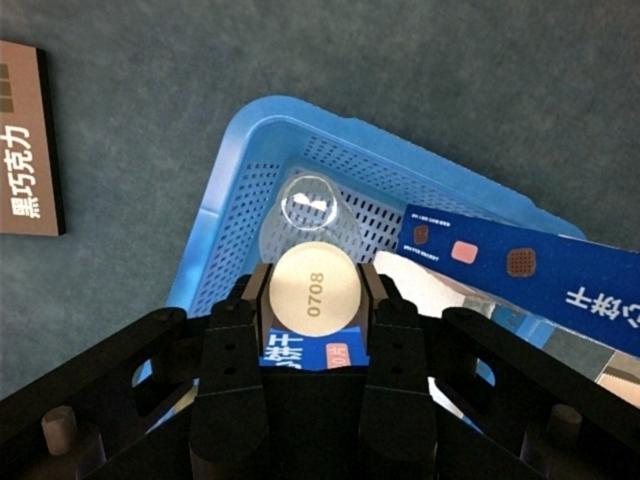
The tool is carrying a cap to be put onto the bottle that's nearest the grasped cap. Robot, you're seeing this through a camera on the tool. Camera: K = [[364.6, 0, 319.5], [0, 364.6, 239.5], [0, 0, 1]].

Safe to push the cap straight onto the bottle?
Not yet. Tilt the cap's rear end 4 degrees away from the camera, pivoting on its leading end. Shift the cap 1.8 mm left. Then slide it straight on.
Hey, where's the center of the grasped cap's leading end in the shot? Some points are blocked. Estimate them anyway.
(315, 281)
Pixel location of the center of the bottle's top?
(310, 263)
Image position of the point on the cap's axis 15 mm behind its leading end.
(315, 293)
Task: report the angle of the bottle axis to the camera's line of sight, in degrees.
19 degrees
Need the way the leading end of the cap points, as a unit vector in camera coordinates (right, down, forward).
[-0.02, -0.20, 0.98]
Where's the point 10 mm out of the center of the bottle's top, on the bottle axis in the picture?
(310, 271)
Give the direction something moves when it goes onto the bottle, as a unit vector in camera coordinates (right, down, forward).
[-0.02, -0.27, 0.96]
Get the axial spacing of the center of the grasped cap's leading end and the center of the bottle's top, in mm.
21.8 mm
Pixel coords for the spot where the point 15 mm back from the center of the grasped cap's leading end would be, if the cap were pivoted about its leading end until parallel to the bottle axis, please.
(315, 296)
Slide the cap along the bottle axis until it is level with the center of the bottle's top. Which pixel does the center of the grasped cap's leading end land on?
(314, 264)
